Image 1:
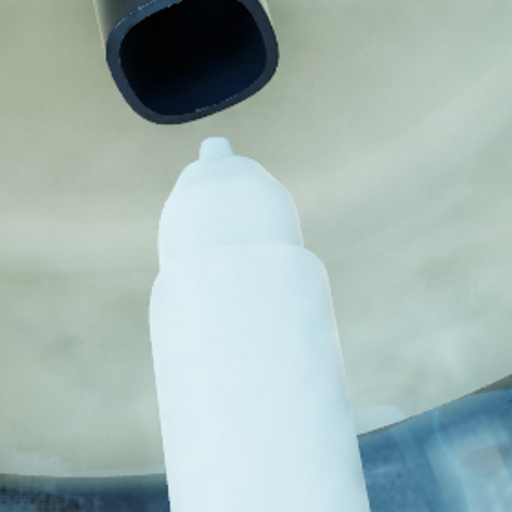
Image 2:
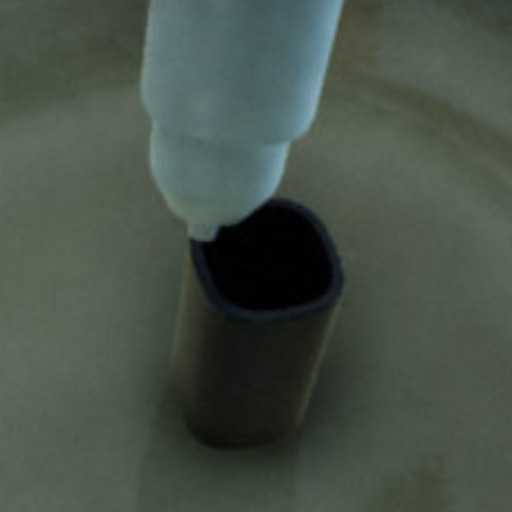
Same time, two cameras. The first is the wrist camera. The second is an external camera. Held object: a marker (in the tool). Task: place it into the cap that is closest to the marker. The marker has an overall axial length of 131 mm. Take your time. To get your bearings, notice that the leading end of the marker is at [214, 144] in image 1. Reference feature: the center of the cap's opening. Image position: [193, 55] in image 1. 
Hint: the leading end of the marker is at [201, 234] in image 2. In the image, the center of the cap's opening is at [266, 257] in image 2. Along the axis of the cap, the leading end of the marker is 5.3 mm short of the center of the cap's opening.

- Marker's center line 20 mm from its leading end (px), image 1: [233, 272]
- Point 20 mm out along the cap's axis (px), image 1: [227, 182]
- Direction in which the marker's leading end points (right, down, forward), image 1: [-0.03, -0.78, 0.62]
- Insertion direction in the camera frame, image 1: [-0.12, -0.79, 0.61]
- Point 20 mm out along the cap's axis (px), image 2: [288, 156]
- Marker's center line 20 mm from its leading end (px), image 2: [222, 116]
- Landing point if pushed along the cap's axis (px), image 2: [198, 259]
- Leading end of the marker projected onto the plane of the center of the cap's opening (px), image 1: [205, 112]
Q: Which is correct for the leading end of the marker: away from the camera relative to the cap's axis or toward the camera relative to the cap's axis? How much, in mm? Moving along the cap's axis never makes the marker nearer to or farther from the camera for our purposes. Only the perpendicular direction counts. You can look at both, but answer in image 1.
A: 8 mm away
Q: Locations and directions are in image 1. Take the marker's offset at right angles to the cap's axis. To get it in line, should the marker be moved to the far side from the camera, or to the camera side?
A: To the camera side, 8 mm.
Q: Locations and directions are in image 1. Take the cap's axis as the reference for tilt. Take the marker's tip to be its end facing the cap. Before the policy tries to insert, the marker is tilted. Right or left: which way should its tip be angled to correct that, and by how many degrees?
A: Left, 4.3 degrees
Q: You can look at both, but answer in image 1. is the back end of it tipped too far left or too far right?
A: left
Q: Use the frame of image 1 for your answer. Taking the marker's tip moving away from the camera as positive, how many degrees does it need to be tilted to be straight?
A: -2.2°
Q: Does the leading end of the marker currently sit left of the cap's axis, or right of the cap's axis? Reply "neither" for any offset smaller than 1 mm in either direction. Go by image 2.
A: Left
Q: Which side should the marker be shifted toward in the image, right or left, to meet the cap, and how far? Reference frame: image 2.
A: Right, 8 mm
